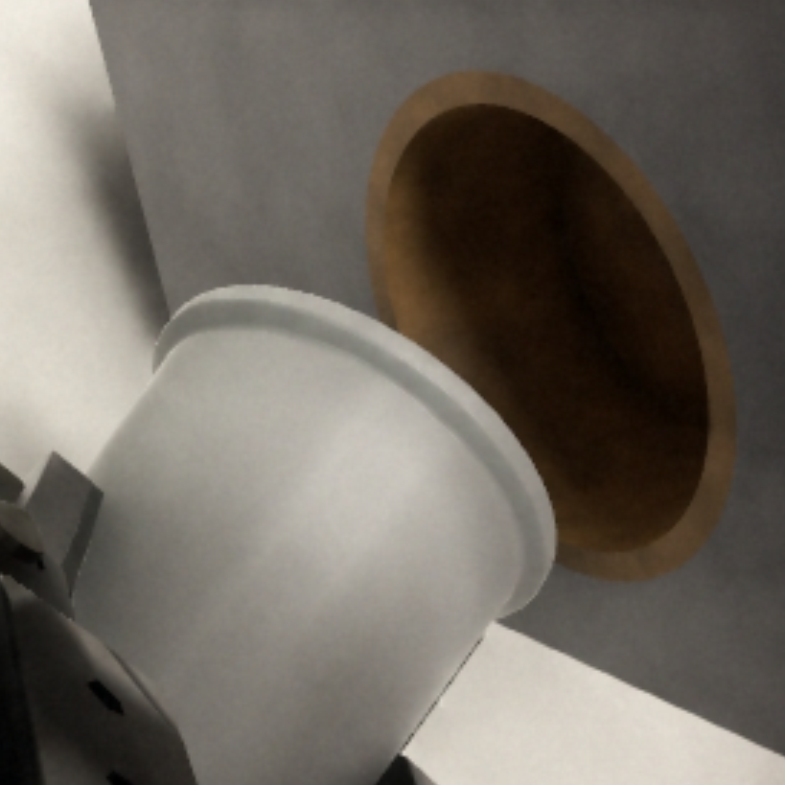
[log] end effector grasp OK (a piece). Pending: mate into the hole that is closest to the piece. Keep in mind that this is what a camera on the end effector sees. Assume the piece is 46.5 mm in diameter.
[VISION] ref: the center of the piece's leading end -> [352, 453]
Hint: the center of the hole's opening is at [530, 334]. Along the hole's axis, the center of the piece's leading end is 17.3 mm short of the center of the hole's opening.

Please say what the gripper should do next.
Swing the piece's tail end 24° up in the image and 7° away from the camera, pivoting on its leading end. Move the piece 3 mm up in the image and 13 mm toward the camera. Then slide it straight in.
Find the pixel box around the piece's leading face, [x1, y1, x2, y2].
[165, 282, 558, 606]
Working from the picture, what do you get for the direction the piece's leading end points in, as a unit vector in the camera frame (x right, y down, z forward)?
[0.54, -0.69, 0.48]
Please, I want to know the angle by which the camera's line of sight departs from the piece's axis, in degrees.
59°
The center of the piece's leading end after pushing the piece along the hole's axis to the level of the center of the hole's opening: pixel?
[481, 392]
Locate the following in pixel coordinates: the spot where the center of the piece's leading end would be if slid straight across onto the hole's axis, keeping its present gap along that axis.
[394, 397]
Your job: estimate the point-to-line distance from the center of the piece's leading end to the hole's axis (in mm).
13 mm
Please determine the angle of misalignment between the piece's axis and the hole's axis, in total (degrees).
25°
